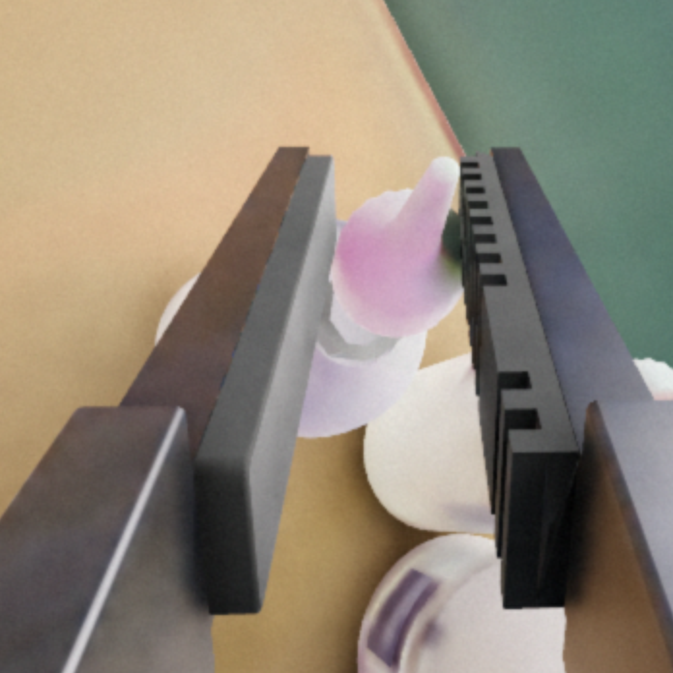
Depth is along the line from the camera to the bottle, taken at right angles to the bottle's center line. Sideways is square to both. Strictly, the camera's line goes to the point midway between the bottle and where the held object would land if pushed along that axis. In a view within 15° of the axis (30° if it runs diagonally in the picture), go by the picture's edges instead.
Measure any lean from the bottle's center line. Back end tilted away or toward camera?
toward
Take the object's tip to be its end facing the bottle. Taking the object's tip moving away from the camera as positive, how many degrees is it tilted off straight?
8°
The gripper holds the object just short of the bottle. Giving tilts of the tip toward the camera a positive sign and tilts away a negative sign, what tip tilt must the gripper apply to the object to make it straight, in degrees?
+8°
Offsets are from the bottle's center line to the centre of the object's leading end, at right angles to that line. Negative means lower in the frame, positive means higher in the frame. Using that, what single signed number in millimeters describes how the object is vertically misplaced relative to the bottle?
+2 mm
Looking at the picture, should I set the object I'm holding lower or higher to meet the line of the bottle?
lower
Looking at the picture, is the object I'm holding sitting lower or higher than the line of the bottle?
higher
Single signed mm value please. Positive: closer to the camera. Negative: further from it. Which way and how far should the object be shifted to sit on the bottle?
4
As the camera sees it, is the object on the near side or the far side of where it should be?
the far side
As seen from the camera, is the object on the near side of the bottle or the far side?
far
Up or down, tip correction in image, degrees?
Up 11°
